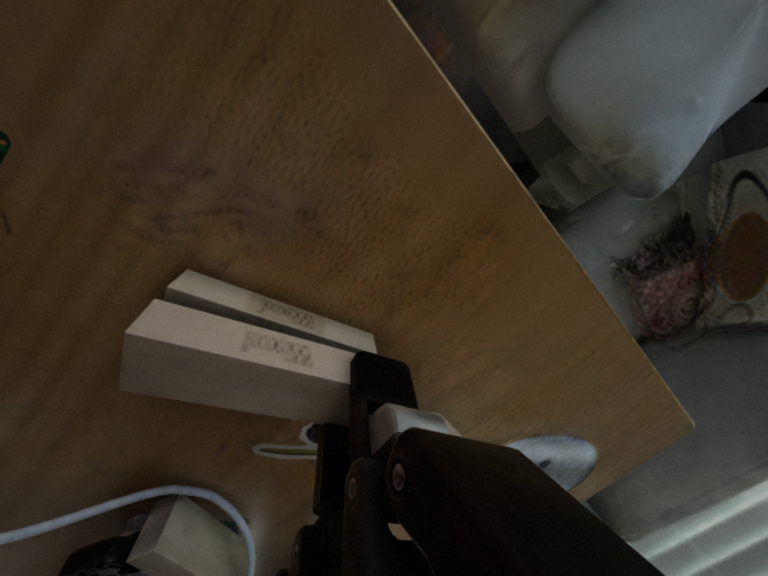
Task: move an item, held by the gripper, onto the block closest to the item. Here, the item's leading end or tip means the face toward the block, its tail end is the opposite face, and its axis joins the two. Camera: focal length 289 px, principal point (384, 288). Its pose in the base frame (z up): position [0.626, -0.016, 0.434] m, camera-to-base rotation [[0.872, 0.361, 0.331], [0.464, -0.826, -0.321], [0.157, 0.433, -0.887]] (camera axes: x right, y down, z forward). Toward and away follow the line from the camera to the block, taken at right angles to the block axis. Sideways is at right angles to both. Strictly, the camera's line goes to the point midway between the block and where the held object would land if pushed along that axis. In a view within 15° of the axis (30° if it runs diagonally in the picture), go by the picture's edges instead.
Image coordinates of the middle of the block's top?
(273, 350)
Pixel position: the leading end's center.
(272, 356)
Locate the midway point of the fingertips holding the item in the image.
(362, 385)
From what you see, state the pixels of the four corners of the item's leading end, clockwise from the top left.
(154, 297), (381, 359), (354, 397), (146, 352)
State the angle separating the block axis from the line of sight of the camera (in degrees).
39°
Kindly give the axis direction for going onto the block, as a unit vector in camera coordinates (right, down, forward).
[-0.16, -0.43, 0.89]
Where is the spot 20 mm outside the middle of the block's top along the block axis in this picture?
(261, 392)
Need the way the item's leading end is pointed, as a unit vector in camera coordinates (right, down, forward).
[-0.12, -0.56, 0.82]
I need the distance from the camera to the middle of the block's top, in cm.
11.5 cm
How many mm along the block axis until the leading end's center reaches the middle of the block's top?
3.4 mm
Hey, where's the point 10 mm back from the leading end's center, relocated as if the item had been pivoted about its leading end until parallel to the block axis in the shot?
(267, 376)
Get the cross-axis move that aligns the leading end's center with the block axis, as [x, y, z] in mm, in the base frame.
[-0.4, -0.3, 0.0]
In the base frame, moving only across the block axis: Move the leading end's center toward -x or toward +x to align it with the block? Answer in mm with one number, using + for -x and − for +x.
0.4
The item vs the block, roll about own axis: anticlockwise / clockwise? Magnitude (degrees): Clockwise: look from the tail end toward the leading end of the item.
Anticlockwise, 1°
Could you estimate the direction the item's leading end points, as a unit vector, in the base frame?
[-0.04, 0.14, -0.99]
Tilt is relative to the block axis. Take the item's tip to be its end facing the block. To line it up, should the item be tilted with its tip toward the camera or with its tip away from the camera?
Tilt it 8° with its tip away from the camera.
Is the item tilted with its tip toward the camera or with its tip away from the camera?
It's tilted 8° with its tip toward the camera.
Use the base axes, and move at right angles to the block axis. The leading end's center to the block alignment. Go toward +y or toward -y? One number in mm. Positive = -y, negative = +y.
0.3
